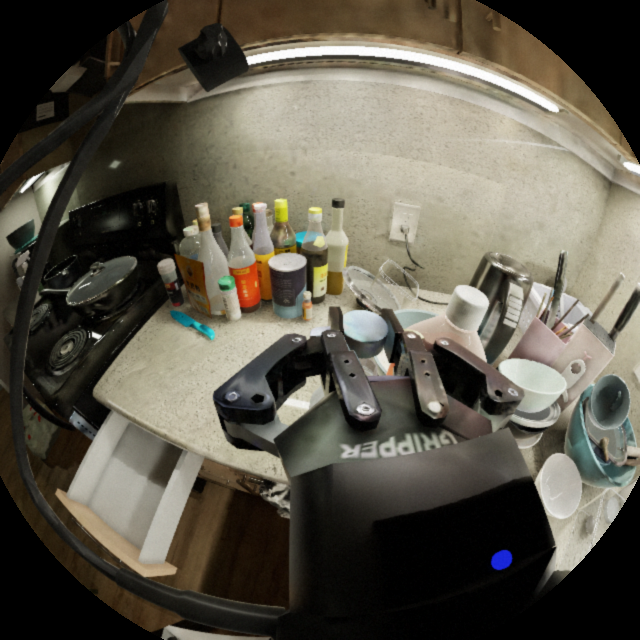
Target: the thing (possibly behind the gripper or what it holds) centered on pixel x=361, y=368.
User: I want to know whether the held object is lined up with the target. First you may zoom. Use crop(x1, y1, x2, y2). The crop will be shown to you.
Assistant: crop(310, 310, 420, 420)
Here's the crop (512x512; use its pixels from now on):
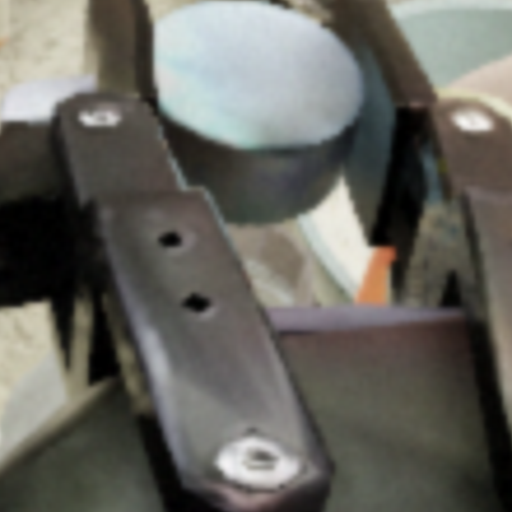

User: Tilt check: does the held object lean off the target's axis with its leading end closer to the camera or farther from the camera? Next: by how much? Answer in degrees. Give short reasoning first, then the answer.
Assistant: Leading end at (235, 143)
10 mm back along its center line: (246, 91)
If it were straight, that would be at (245, 92)
The difference has a component of 0.8 px farther from the camera
At about 4.83 px/mm, that's 0.8 / 4.83 = 0.2 mm
Its upper end leans asin(0.2 / 10) = 1° that way, so its leading end points closer to the camera
=> 1° closer

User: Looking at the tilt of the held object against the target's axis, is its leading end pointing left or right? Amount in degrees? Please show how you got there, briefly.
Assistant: Leading end at (235, 143)
10 mm back along its center line: (246, 91)
If it were straight, that would be at (245, 92)
The difference has a component of 0.6 px right
At about 7.24 px/mm, that's 0.6 / 7.24 = 0.1 mm
Its upper end leans asin(0.1 / 10) = 1° that way, so its leading end points left
=> 1° left

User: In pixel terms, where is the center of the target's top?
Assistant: (238, 270)

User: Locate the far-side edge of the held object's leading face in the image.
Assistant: (251, 72)

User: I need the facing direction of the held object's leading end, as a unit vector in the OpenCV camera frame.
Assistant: [-0.04, 0.77, 0.64]

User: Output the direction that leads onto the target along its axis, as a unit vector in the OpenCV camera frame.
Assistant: [-0.03, 0.76, 0.65]

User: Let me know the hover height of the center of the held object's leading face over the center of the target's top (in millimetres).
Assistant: 28.4

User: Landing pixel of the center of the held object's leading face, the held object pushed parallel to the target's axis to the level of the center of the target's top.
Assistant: (209, 267)
